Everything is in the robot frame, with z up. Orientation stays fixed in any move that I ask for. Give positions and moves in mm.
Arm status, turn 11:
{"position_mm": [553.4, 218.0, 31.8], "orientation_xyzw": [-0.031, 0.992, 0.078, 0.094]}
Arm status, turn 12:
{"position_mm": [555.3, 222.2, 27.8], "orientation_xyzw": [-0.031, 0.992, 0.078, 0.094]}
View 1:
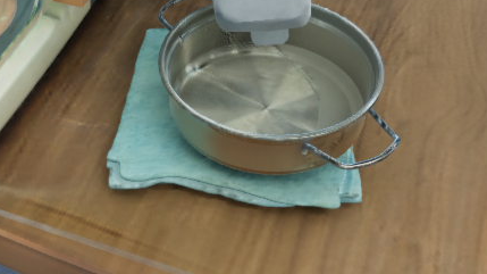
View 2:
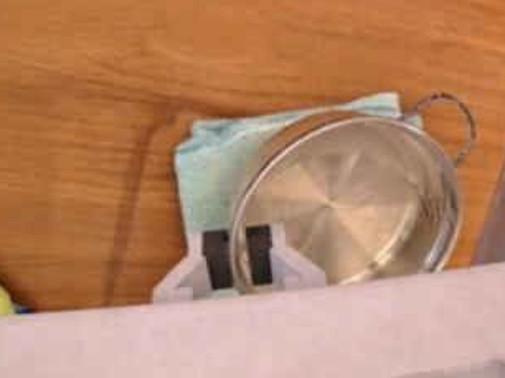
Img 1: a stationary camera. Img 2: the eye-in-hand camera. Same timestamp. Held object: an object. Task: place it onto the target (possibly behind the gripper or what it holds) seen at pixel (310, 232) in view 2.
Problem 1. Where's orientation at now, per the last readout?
[-0.031, 0.992, 0.078, 0.094]
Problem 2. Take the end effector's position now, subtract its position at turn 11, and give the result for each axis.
[1.9, 4.2, -4.0]
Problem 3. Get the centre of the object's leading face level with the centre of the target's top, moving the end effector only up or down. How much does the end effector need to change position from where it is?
[0.0, 0.0, -5.4]
